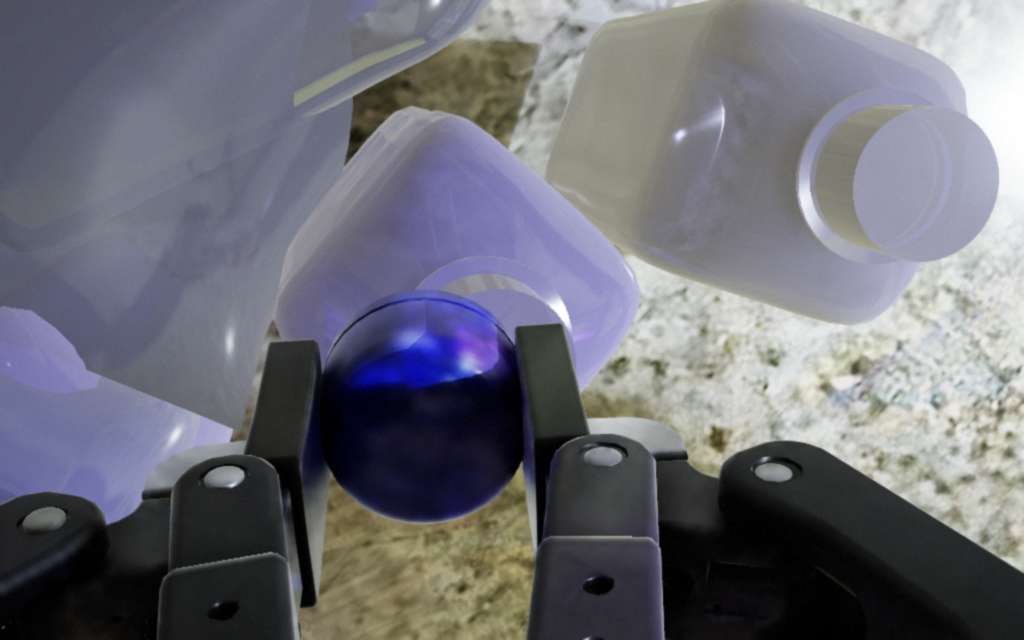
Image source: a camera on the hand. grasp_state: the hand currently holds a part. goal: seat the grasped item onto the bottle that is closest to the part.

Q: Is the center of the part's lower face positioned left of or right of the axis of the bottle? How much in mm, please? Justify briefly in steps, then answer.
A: Leading end at [424, 381], bottle at [498, 367]
Gap along the axis ≈ 9.0 mm
Pushed straight on, it lands at [419, 368]
Its miss has a component of 78.2 px left
Scale that way ≈ 6.15 px/mm
Offset = 78.2 / 6.15 = 12.7 mm
Answer: 12.7 mm left
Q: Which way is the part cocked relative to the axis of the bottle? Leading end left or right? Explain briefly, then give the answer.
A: Leading end at [424, 381]
10 mm back along its center line: [424, 411]
If it were straight, that would be at [429, 397]
The difference has a component of 4.5 px left
At about 6.83 px/mm, that's 4.5 / 6.83 = 0.7 mm
Its back end leans asin(0.7 / 10) = 4° that way, so its leading end points right
Answer: right
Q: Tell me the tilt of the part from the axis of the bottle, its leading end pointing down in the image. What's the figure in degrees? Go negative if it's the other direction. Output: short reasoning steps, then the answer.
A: Leading end at [424, 381]
10 mm back along its center line: [424, 411]
If it were straight, that would be at [429, 397]
The difference has a component of 14.7 px down in the image
At about 6.62 px/mm, that's 14.7 / 6.62 = 2.2 mm
Its back end leans asin(2.2 / 10) = 13° that way, so its leading end points up in the image
Answer: -13
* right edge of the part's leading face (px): [523, 380]
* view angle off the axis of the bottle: 15 deg
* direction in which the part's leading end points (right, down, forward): [-0.07, -0.40, 0.91]
